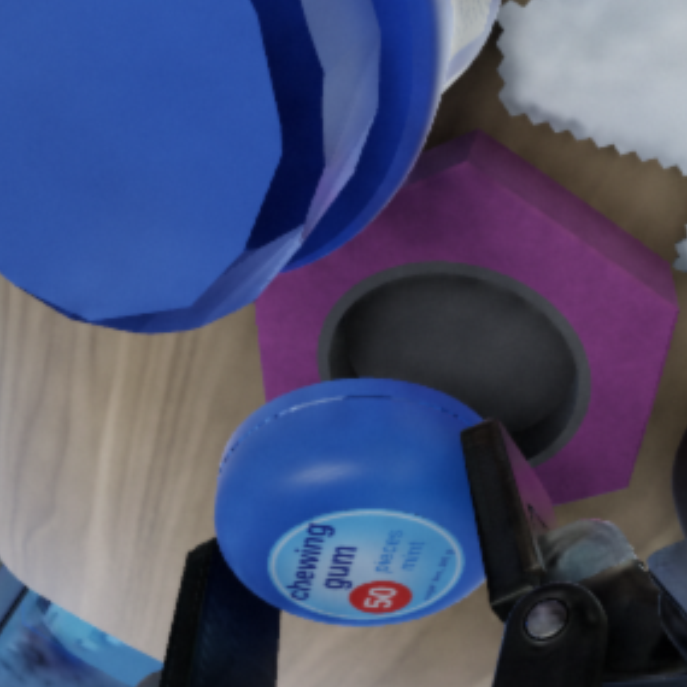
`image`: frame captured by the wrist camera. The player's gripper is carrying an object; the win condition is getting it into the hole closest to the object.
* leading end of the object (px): [363, 482]
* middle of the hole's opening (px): [450, 383]
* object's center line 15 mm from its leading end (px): [365, 544]
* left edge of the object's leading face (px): [221, 464]
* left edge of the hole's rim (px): [329, 346]
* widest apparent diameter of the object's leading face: 282 px
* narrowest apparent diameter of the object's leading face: 192 px
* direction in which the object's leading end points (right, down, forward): [-0.08, -0.49, 0.87]
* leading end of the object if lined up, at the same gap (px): [421, 495]

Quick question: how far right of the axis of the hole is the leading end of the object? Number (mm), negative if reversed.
-11

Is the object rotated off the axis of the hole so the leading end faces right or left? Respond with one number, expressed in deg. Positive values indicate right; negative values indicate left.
-16

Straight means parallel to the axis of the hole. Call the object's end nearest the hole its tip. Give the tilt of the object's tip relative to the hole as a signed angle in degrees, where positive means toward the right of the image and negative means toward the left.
-16°
